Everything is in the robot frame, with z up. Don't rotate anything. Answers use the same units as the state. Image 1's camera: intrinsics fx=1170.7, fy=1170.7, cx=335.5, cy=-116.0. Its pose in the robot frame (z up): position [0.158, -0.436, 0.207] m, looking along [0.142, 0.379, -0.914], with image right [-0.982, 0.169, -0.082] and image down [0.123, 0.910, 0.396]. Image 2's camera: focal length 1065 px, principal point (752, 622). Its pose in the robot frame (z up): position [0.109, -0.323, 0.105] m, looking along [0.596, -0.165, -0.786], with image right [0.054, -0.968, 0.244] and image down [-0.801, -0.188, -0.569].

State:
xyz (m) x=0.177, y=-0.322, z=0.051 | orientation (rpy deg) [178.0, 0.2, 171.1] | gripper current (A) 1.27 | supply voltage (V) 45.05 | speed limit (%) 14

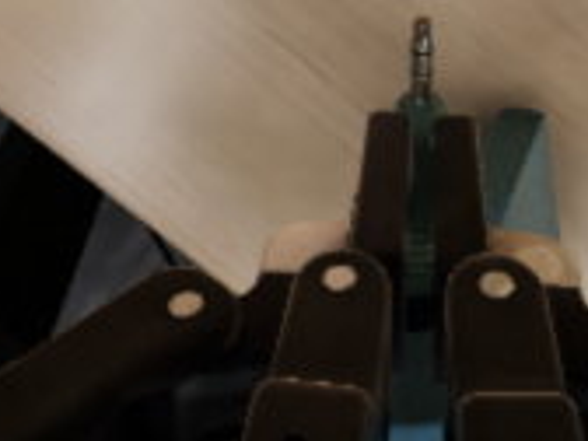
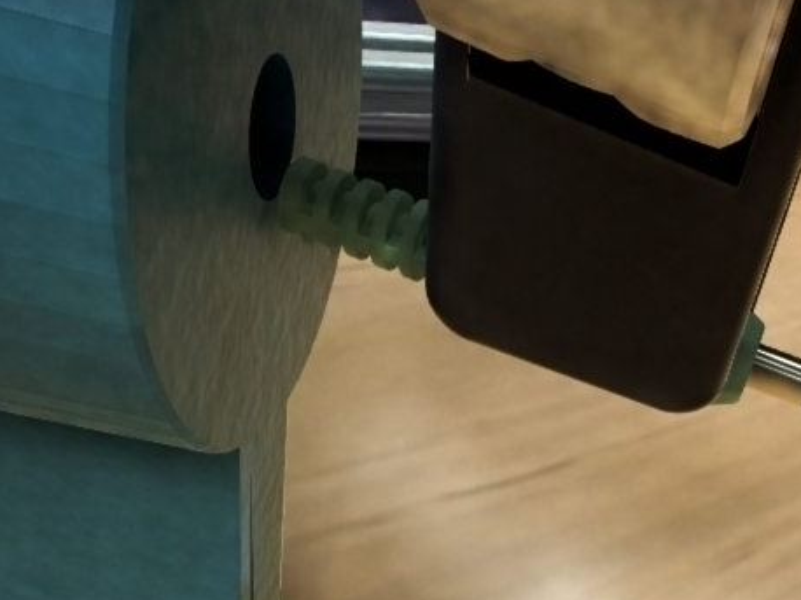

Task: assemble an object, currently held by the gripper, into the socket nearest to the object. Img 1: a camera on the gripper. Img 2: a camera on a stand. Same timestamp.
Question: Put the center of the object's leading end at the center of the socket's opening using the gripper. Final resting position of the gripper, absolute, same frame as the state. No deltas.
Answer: x=0.177, y=-0.321, z=0.056
